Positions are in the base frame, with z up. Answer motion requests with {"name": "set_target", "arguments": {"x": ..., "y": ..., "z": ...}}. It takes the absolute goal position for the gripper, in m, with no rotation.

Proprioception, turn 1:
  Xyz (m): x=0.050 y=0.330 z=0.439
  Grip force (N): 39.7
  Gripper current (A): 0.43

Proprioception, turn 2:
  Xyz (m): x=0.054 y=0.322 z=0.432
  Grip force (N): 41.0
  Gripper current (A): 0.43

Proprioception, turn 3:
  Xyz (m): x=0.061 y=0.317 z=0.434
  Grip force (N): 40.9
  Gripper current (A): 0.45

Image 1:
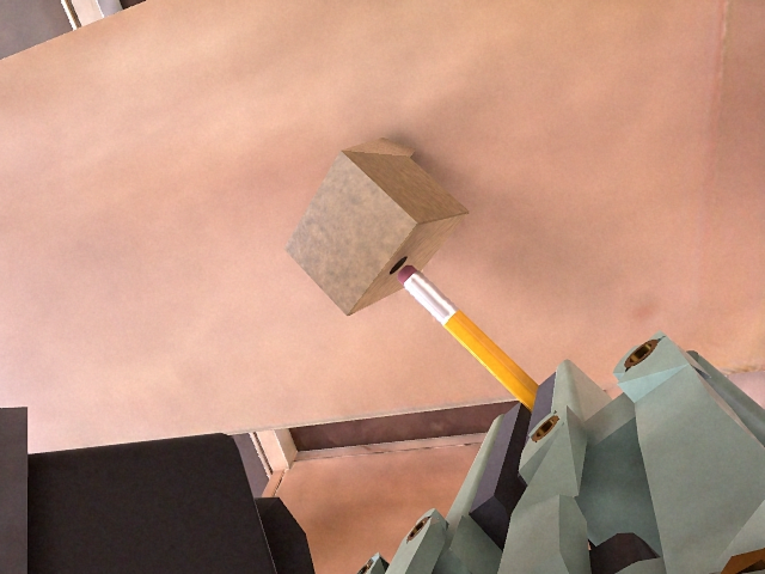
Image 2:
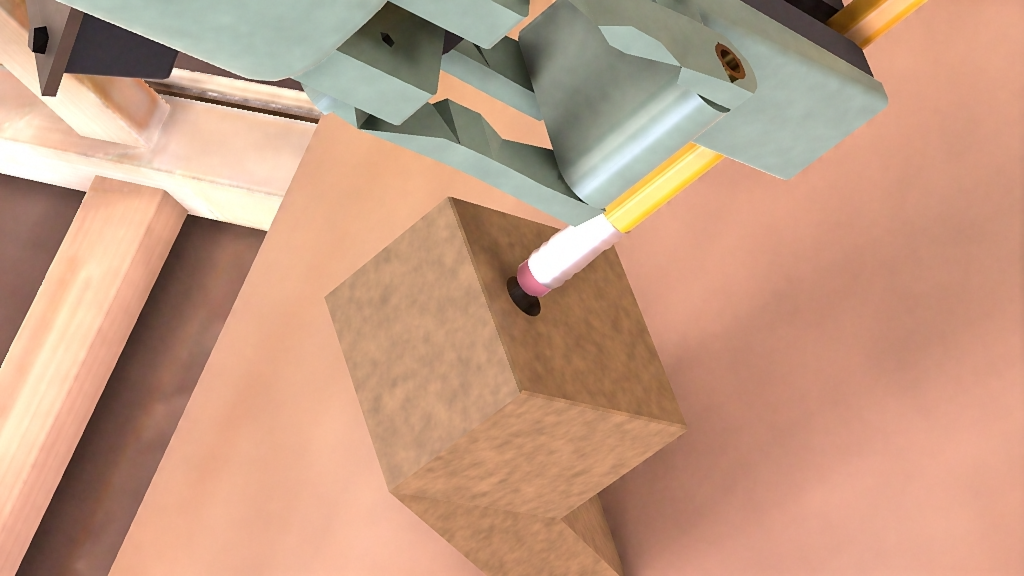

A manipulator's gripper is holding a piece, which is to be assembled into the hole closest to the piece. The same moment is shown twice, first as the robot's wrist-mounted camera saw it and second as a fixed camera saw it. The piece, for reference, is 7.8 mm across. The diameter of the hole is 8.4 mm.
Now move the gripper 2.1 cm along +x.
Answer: {"name": "set_target", "arguments": {"x": 0.082, "y": 0.317, "z": 0.434}}

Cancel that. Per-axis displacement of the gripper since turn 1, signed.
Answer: x=0.011 y=-0.013 z=-0.005
